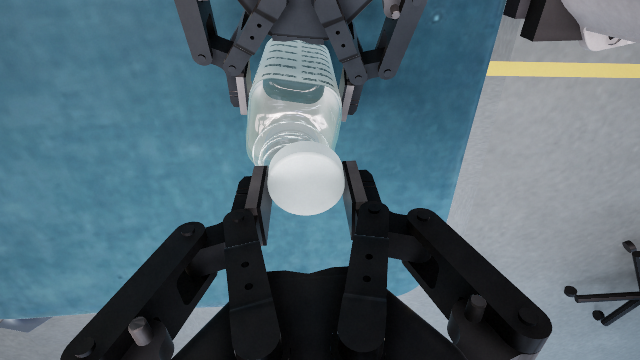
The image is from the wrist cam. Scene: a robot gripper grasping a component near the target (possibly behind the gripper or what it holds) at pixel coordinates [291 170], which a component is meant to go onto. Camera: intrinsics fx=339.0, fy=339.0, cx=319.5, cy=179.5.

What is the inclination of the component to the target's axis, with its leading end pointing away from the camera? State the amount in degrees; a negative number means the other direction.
0.8
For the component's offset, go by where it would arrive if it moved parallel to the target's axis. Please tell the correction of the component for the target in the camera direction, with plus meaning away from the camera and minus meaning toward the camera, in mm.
+1 mm
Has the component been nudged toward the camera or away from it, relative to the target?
Toward it
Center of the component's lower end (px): [306, 173]
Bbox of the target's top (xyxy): [261, 144, 321, 193]
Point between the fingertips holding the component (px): [306, 184]
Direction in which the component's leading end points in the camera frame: [-0.05, -0.57, 0.82]
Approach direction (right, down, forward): [-0.05, -0.58, 0.81]
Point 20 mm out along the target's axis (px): [290, 192]
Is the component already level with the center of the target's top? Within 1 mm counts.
No
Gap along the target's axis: 5 mm
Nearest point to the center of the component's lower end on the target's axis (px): [290, 175]
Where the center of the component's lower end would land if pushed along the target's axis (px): [305, 168]
